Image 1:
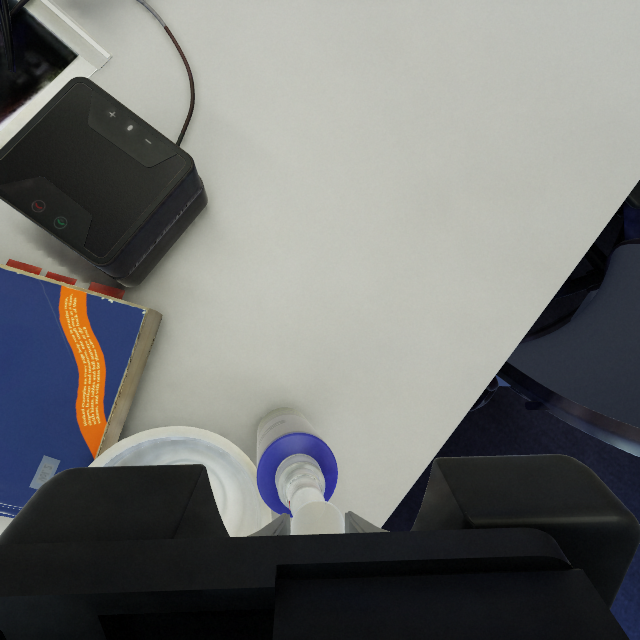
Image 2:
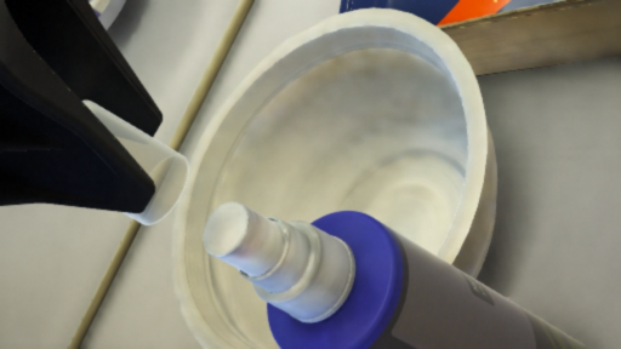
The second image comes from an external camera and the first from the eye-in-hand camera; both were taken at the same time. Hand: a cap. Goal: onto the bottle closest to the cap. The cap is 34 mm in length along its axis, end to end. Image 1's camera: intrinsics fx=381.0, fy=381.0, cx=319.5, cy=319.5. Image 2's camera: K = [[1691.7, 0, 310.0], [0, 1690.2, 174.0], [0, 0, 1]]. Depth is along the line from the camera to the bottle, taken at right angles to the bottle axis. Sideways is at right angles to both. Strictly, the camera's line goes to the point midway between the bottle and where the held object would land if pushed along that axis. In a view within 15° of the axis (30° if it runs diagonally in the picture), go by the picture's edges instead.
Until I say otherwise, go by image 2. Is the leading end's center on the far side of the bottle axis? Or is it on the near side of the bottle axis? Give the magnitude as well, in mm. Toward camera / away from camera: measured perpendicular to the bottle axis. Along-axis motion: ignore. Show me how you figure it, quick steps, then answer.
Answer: Image 2: leading end at (162, 189), bottle at (224, 227)
Image 1: leading end at (317, 526), bottle at (308, 505)
Let g be the gap along the axis, d the offset away from image 2's camera, and s the offset downward in image 2
s ≈ -1.2 mm
In image 2 it looks 20.1 mm out along the axis: 0.74 g + 0.68 d = 20.1
In image 1 it looks 0.9 mm across the axis (right is positive): -0.87 d + 0.49 s = 0.9
Solving: g = 28.7 mm, d = -1.7 mm
=> Near side, 1.7 mm

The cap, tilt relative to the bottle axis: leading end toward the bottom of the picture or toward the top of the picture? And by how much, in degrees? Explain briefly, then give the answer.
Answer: Leading end at (162, 189)
10 mm back along its center line: (135, 173)
If it were straight, that would be at (138, 176)
The difference has a component of 1.0 px toward the top of the picture
At about 3.64 px/mm, that's 1.0 / 3.64 = 0.3 mm
Its tail end leans asin(0.3 / 10) = 2° that way, so its leading end points toward the bottom of the picture
=> Down, 2 degrees

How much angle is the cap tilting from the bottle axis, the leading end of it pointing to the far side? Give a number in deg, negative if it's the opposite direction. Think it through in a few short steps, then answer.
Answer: If it were straight, the cap would be seen about 50° from end-on
It's seen about 61° from end-on
Its tail end leans 61 - 50 = 11° to the far side, so its leading end points to the near side
=> -11
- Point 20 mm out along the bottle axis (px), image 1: (314, 522)
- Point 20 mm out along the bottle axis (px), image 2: (178, 203)
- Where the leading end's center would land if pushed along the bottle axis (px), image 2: (229, 226)
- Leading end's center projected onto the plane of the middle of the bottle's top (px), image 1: (308, 501)
